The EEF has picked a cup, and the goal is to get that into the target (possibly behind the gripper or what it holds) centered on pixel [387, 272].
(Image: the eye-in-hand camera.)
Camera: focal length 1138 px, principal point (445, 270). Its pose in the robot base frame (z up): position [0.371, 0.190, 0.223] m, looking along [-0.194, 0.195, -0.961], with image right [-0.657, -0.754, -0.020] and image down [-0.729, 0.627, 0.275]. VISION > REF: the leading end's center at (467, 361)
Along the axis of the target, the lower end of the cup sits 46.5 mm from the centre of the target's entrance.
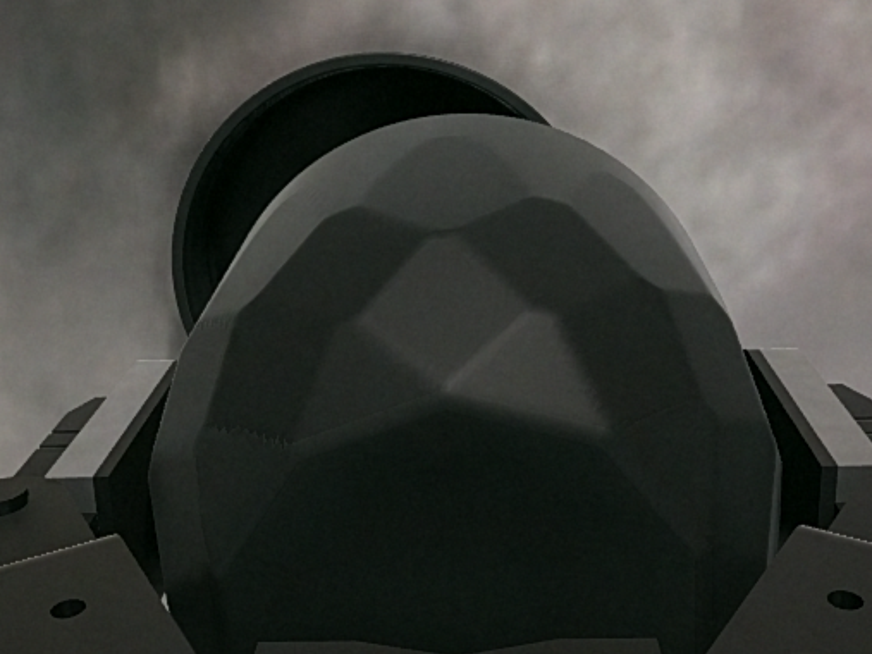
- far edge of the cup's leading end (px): (436, 577)
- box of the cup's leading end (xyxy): [218, 113, 717, 578]
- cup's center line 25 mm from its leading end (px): (465, 434)
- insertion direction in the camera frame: [0.02, -0.27, 0.96]
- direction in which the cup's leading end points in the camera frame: [0.03, -0.30, 0.95]
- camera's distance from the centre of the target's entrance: 21.7 cm
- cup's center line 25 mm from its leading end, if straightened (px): (466, 429)
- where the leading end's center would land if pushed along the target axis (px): (467, 275)

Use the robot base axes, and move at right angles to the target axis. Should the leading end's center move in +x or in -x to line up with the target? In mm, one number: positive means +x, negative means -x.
+10.4

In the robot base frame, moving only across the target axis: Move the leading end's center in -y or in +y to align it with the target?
+y

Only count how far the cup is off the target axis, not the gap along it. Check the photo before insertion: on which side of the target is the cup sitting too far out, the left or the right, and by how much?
The right, 15.2 mm

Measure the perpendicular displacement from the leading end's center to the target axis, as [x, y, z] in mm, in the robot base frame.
[10.4, 11.2, 0.0]

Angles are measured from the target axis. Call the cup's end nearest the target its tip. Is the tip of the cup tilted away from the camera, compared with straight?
No

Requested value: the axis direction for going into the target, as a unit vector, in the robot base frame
[0.00, 0.00, -1.00]
